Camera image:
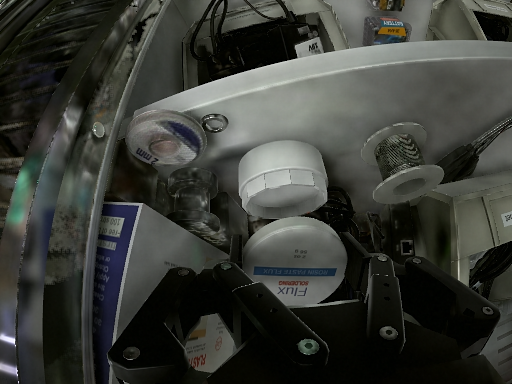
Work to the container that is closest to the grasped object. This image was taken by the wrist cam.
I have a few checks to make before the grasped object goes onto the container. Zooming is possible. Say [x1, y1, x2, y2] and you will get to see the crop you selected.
[170, 130, 370, 330]
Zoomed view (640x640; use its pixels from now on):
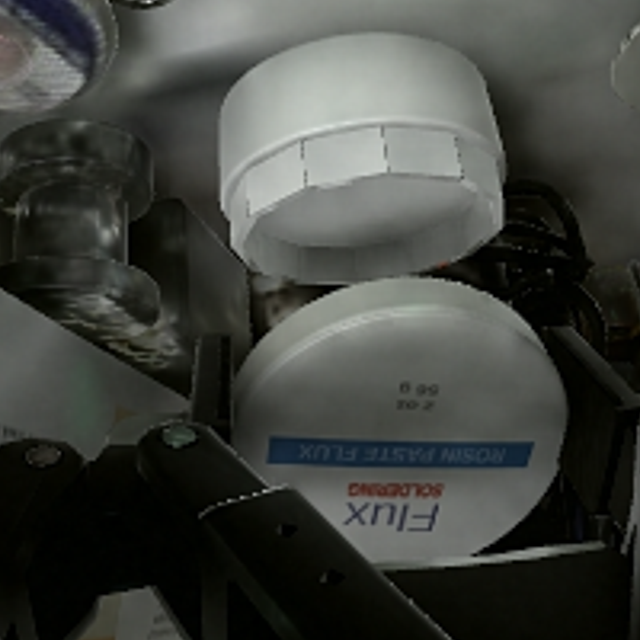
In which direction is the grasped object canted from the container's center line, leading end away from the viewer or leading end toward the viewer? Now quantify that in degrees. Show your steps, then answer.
If it were straight, the grasped object would be seen about 80° from end-on
It's seen about 38° from end-on
Its back end leans 80 - 38 = 42° toward the viewer, so its leading end points away from the viewer
So: 42° away
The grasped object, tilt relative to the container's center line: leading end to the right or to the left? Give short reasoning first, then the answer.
Leading end at (392, 421)
10 mm back along its center line: (400, 453)
If it were straight, that would be at (397, 472)
The difference has a component of 5.0 px to the right
At about 5.41 px/mm, that's 5.0 / 5.41 = 0.9 mm
Its back end leans asin(0.9 / 10) = 5° that way, so its leading end points to the left
So: left
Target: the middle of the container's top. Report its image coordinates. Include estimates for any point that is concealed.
(371, 237)
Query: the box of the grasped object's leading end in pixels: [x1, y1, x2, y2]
[224, 274, 549, 537]
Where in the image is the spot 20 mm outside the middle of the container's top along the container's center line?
(382, 329)
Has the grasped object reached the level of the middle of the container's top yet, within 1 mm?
no
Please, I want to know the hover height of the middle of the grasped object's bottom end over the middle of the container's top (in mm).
38.6
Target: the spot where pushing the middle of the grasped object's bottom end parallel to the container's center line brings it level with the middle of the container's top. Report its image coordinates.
(369, 236)
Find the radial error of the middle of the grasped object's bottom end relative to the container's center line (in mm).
0.5
